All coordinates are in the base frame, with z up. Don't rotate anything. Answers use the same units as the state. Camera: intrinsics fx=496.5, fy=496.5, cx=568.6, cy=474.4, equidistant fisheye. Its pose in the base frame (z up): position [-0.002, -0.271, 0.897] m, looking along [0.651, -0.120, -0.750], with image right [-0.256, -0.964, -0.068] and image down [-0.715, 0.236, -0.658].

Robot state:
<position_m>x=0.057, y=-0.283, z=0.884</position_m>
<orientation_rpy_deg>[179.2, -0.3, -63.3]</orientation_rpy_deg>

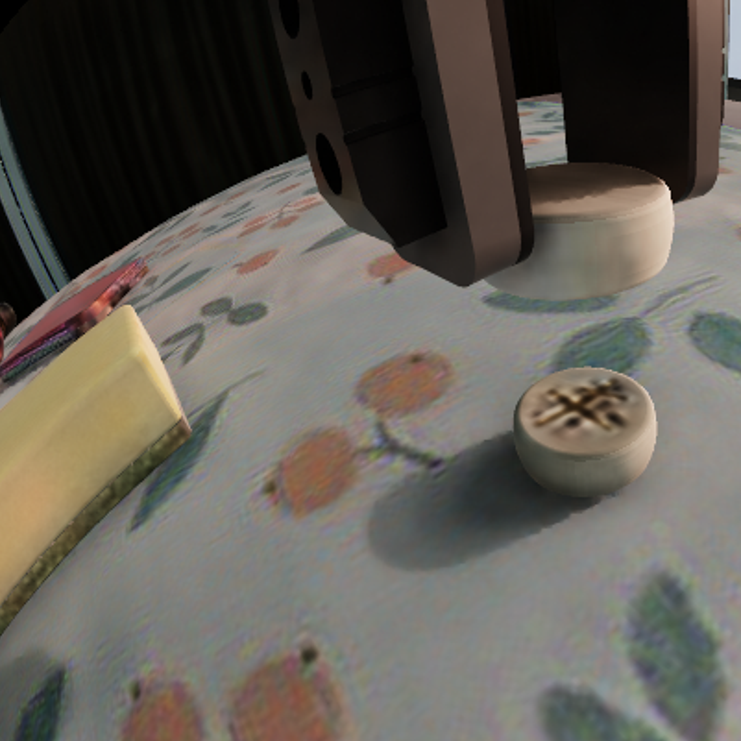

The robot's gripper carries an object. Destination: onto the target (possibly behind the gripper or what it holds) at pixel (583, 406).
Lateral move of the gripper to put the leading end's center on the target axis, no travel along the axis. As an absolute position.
x=0.061, y=-0.284, z=0.884
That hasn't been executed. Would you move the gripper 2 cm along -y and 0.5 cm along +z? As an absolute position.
x=0.057, y=-0.303, z=0.889
